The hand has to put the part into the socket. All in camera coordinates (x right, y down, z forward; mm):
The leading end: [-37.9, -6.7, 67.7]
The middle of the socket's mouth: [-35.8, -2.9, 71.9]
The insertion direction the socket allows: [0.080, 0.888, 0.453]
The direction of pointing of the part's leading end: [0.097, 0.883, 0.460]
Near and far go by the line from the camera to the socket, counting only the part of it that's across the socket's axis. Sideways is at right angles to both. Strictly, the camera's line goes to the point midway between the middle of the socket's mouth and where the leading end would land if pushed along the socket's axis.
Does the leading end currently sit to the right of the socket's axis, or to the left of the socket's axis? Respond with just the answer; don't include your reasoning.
left
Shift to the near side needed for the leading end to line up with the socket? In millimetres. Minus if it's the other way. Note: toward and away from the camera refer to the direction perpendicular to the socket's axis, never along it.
-0.9
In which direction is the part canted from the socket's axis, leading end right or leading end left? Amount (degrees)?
1 deg right
